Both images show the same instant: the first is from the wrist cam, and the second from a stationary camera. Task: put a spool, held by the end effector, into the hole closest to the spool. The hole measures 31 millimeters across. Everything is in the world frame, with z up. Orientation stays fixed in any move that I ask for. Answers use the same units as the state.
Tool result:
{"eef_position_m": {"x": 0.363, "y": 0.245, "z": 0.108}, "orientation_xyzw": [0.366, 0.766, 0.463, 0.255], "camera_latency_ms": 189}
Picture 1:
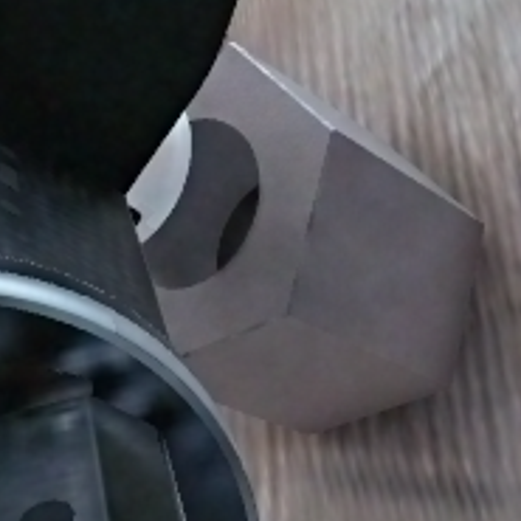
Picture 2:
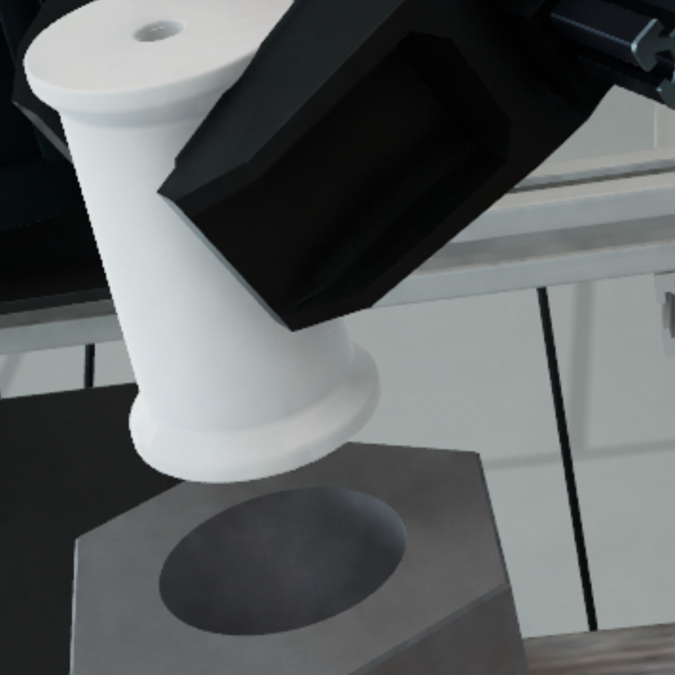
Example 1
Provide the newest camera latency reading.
189 ms
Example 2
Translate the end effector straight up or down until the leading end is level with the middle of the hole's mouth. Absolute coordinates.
{"x": 0.363, "y": 0.245, "z": 0.088}
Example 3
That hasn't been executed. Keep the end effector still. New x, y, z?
{"x": 0.363, "y": 0.245, "z": 0.108}
